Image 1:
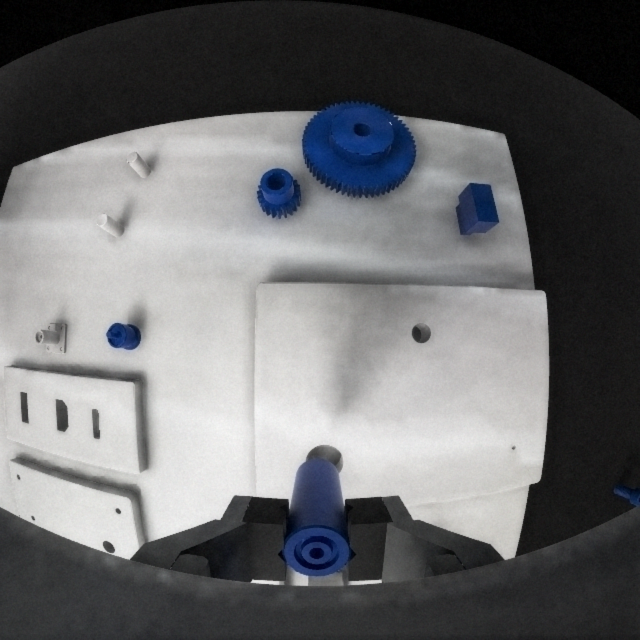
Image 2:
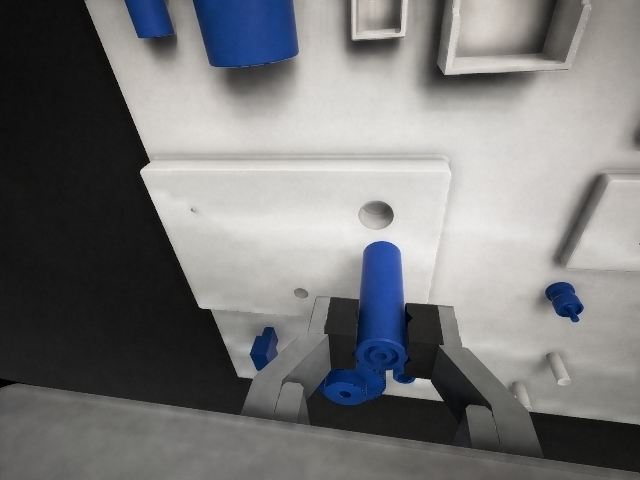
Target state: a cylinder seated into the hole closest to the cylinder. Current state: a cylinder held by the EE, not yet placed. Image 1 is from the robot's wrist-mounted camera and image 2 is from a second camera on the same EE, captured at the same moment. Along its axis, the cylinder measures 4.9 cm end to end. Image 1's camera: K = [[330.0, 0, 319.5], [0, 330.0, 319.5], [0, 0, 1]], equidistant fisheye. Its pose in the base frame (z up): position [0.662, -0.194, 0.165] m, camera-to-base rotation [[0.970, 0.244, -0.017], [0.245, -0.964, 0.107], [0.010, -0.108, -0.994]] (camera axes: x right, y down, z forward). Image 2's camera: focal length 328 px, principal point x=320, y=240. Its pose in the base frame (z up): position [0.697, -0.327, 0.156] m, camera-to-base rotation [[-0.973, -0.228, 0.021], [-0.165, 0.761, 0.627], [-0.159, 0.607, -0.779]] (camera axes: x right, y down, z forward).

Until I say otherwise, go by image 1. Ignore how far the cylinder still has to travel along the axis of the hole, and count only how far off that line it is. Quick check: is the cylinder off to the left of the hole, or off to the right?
It's off to the left.

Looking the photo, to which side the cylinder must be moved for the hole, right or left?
Right

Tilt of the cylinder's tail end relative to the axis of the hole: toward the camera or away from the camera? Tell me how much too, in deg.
away, 1.3°

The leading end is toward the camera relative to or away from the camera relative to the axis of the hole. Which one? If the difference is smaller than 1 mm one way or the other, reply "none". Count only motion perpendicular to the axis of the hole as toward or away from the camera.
toward

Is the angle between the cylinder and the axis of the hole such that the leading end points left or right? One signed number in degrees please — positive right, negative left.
0.4

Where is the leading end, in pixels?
x=317, y=477

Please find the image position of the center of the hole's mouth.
x=324, y=462

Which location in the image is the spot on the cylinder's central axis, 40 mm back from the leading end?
x=316, y=533

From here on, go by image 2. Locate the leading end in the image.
x=381, y=255

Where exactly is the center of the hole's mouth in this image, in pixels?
x=375, y=216

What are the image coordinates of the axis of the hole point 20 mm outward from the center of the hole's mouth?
x=374, y=241

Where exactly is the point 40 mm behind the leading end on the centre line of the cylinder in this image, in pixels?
x=381, y=331

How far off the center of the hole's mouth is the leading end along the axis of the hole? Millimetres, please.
26 mm

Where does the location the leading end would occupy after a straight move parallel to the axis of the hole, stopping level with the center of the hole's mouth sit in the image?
x=382, y=220

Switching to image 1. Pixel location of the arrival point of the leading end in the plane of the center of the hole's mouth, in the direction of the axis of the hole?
x=317, y=457

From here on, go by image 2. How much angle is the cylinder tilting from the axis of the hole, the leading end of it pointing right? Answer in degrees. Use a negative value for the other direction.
-0.3
